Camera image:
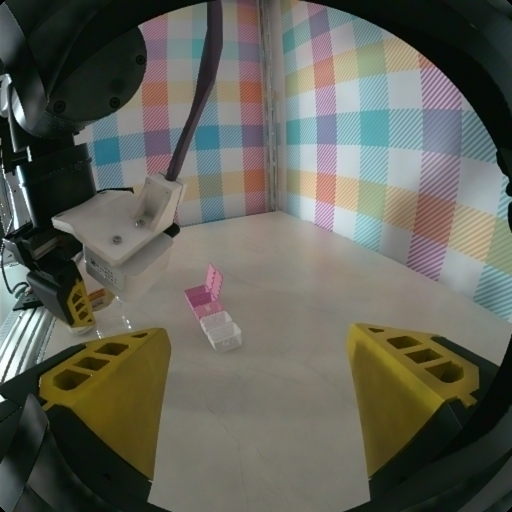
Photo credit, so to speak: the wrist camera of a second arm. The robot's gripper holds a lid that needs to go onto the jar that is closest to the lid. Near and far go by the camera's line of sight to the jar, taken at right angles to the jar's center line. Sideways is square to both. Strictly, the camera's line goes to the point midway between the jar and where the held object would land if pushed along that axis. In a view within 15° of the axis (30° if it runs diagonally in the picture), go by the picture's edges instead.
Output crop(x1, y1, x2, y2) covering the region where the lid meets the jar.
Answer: crop(80, 260, 180, 360)
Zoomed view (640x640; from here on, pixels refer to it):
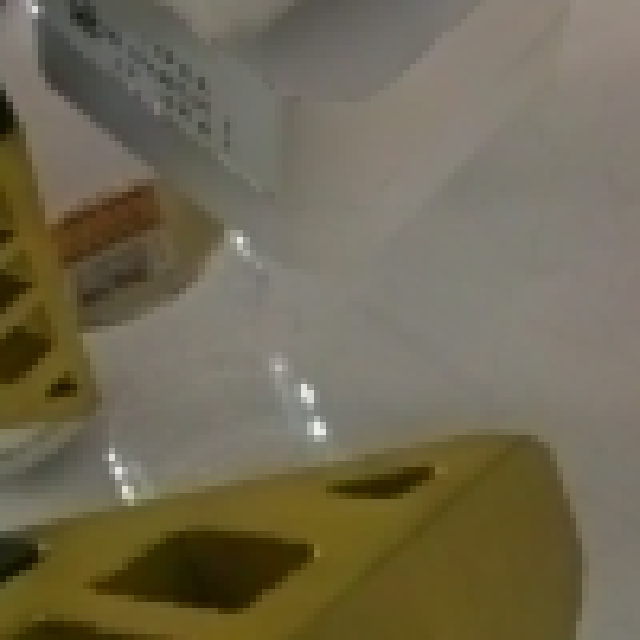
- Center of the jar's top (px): [200, 406]
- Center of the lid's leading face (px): [156, 324]
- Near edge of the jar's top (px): [225, 463]
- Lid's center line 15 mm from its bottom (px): [120, 247]
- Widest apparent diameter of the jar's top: 202 px
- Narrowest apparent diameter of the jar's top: 117 px
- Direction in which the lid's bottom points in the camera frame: [0.03, 0.86, 0.51]
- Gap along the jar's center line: 15.8 mm
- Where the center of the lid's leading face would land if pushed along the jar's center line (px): [191, 407]

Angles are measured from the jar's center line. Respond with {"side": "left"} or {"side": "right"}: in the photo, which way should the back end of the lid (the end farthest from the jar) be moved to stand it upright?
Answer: {"side": "right"}

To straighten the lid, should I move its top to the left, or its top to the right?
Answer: Top to the right

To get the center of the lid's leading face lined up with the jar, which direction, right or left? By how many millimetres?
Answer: Right, 1.4 mm

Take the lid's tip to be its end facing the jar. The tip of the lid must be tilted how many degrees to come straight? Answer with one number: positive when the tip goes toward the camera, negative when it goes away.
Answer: +5°

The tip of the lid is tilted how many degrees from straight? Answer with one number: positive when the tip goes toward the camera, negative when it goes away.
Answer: -5°
